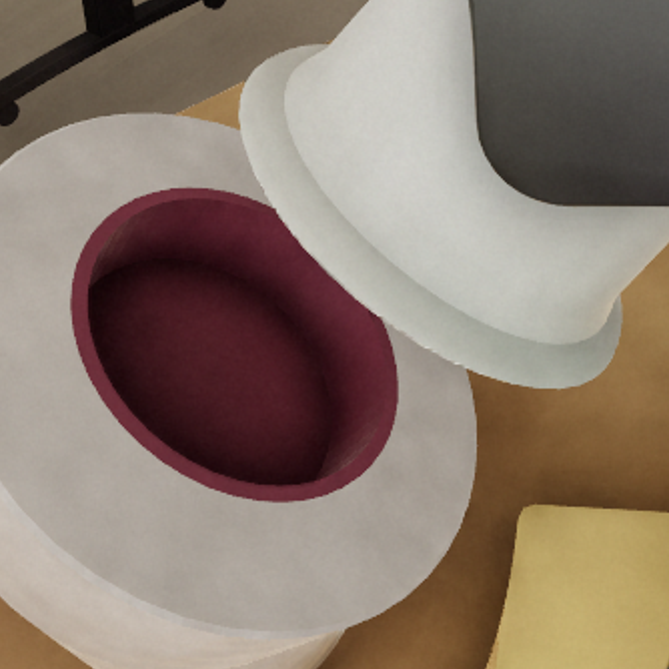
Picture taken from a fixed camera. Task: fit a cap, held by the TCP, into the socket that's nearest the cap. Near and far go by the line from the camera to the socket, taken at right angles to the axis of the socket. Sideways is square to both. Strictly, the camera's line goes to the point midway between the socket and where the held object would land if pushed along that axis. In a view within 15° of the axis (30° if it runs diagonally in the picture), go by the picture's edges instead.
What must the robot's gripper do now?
Swing the cap's tail end 5° right, pivoting on its leading end. Move the cap 5.0 mm left and 4.4 mm away from the camera. Then push it straight in.
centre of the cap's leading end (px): (449, 197)
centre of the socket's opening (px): (250, 328)
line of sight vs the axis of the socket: 44°
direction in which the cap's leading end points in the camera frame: [-0.54, 0.44, 0.71]
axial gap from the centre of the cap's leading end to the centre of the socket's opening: 33.1 mm
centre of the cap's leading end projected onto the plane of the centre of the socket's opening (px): (262, 377)
